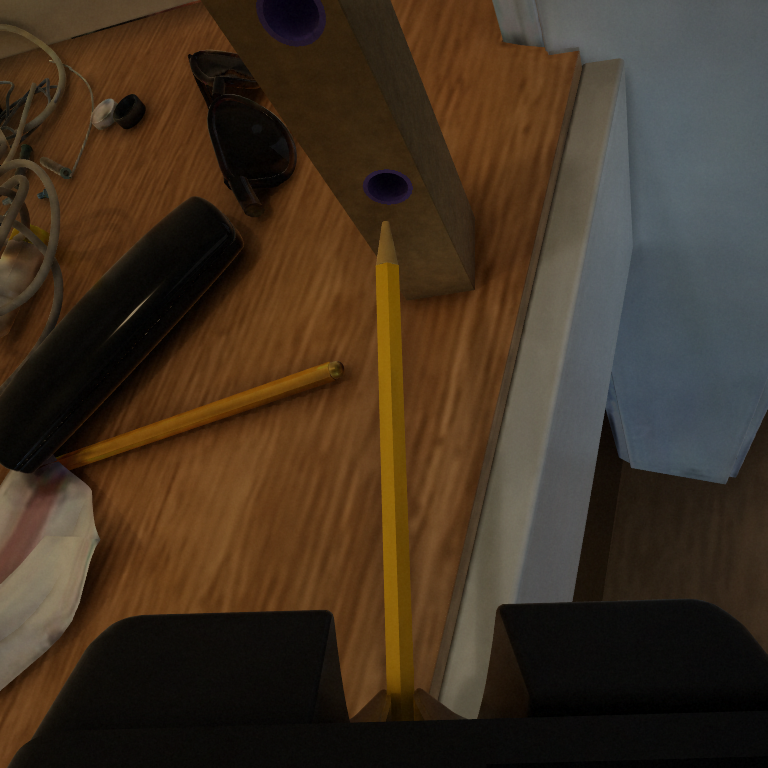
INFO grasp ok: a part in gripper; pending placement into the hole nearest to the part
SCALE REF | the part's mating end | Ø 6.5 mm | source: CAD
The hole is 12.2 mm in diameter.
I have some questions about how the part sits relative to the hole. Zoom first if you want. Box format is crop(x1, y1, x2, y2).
crop(310, 160, 490, 340)
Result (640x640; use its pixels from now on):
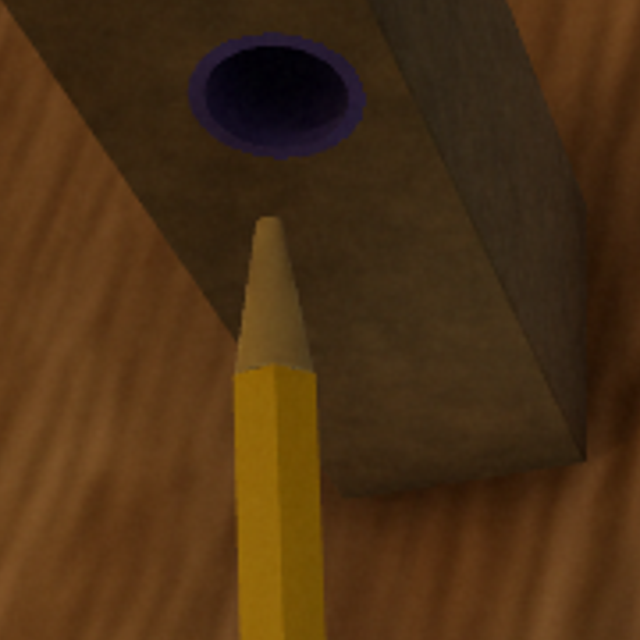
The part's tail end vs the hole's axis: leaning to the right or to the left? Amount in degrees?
6° right
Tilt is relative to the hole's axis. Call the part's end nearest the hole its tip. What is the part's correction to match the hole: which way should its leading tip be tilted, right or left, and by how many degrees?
Right, 6 degrees
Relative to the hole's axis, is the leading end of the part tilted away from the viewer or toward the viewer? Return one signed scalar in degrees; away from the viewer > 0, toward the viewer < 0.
-9
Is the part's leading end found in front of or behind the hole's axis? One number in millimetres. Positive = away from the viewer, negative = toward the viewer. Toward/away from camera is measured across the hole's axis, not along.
1.7
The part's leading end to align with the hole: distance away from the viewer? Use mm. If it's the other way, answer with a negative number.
-1.7
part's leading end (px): (269, 221)
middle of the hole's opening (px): (276, 98)
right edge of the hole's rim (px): (348, 104)
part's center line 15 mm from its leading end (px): (274, 388)
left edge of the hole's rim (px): (203, 92)
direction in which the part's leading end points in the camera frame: [-0.03, -0.97, 0.24]
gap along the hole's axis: 11.5 mm
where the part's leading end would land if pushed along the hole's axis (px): (277, 112)
